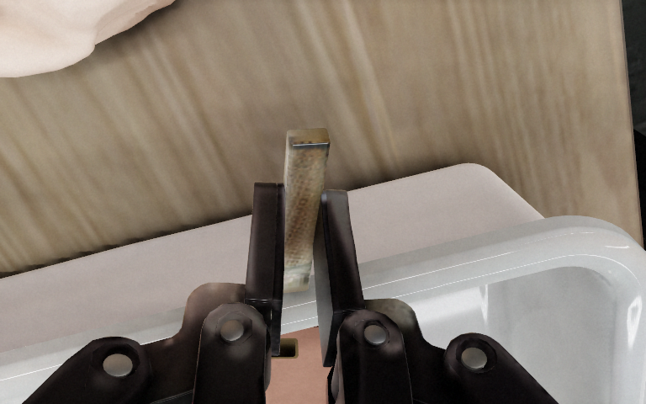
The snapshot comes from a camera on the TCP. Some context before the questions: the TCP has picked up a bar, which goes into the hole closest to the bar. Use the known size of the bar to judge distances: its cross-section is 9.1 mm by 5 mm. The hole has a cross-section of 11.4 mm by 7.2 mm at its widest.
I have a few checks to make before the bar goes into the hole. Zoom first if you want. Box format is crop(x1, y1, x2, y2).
crop(160, 154, 410, 404)
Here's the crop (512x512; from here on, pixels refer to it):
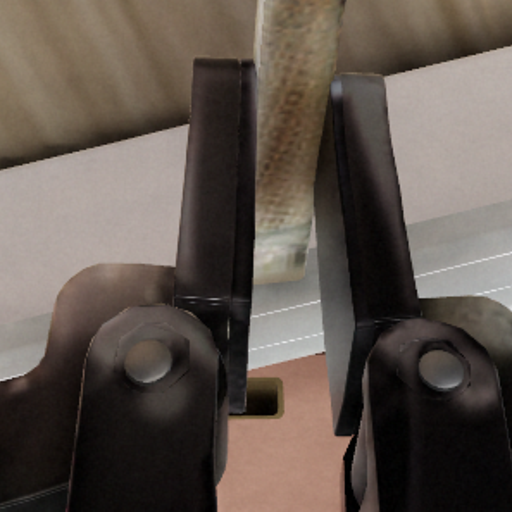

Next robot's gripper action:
Roll the bar 7° clockwise, as seen from its tail end. Shift the bar 1.5 mm left and 9.0 mm away from the camera. Then push it straight in.

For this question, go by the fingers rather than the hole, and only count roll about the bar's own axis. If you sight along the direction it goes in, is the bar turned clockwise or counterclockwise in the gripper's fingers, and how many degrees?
Counterclockwise, 9 degrees

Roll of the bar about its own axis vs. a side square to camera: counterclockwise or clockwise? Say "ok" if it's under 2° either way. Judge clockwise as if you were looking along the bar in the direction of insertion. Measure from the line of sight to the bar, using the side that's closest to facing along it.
counterclockwise
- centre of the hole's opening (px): [248, 398]
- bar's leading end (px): [271, 269]
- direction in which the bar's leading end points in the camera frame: [-0.10, 0.65, 0.75]
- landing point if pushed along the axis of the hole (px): [251, 443]
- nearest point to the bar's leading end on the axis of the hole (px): [266, 217]
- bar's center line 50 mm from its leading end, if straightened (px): [298, 34]
